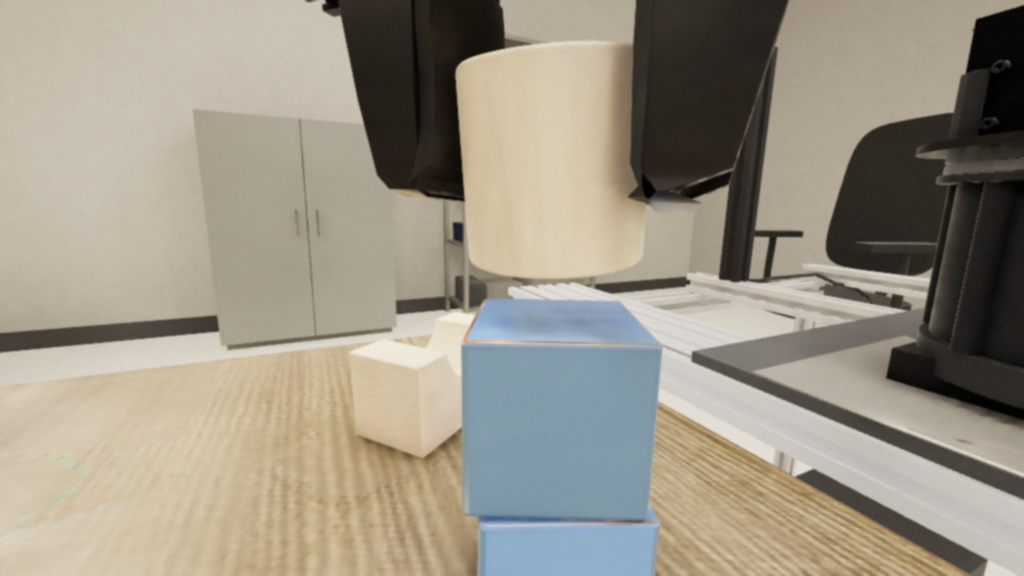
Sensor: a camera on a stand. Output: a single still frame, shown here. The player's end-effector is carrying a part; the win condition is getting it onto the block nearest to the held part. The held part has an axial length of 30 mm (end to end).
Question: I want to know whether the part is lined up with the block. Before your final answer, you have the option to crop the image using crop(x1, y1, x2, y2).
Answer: crop(380, 0, 890, 510)
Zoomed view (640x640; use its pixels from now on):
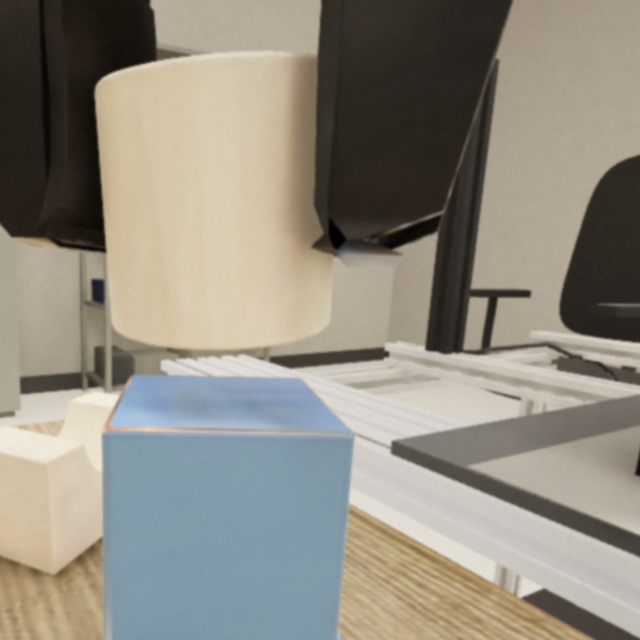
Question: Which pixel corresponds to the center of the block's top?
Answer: [220, 397]
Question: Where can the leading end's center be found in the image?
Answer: [218, 319]
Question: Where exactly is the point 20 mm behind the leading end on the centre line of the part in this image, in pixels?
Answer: [217, 165]
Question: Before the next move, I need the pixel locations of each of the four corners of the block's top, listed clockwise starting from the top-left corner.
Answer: [125, 372], [303, 376], [360, 434], [100, 427]
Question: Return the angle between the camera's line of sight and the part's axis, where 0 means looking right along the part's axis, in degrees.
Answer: 76
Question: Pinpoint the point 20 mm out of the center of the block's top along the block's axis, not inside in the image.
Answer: [225, 254]
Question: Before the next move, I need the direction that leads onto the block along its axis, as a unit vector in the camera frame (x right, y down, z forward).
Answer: [-0.02, 0.98, 0.20]
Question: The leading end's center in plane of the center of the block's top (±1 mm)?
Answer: no
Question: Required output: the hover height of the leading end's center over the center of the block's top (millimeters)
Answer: 11.2
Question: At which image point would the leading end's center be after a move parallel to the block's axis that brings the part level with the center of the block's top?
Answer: [216, 397]
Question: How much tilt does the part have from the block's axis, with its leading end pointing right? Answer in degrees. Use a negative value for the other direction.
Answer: 3
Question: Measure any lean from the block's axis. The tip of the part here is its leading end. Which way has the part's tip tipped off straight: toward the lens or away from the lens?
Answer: Away from the lens, by 8°.
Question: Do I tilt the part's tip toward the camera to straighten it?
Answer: Yes.
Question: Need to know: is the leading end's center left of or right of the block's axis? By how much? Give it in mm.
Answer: 0.6 mm left
